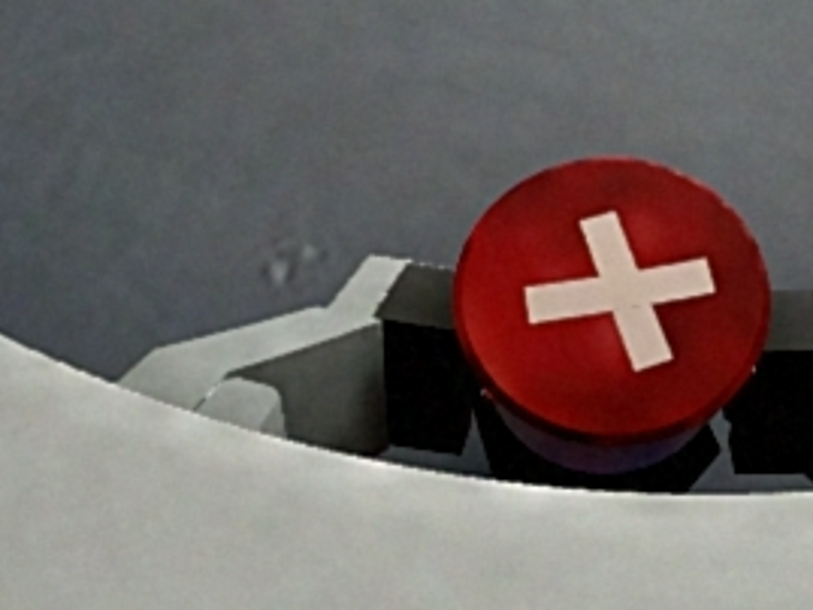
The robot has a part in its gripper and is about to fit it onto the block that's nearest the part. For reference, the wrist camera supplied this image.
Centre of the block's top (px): [595, 430]
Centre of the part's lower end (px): [604, 362]
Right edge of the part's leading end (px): [721, 360]
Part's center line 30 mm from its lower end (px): [612, 291]
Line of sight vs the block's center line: 11.0 deg
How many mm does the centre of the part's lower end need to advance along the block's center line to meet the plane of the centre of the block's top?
Hard to tell when looking along the axis: about 0 to 11 mm. A look from the side would settle it.
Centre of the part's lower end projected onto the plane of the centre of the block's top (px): [604, 367]
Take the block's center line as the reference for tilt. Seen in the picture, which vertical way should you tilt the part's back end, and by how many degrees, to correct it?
Up, 2.5°
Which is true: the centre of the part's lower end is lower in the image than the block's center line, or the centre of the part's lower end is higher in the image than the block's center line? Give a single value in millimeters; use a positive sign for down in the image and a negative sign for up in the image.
-9.1
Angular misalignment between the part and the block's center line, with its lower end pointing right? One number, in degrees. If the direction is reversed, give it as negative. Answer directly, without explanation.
0.0
